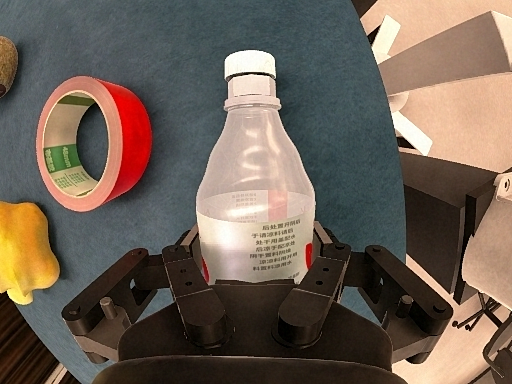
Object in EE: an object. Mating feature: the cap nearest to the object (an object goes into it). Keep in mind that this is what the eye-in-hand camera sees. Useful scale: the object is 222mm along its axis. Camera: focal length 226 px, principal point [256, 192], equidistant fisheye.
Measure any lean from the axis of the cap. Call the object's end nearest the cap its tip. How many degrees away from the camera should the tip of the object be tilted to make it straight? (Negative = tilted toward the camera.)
-2°
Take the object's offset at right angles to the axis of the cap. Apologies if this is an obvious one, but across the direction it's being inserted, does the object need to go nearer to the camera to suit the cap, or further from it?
further
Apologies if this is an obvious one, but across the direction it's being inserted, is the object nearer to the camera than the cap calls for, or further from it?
nearer
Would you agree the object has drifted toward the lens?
Yes
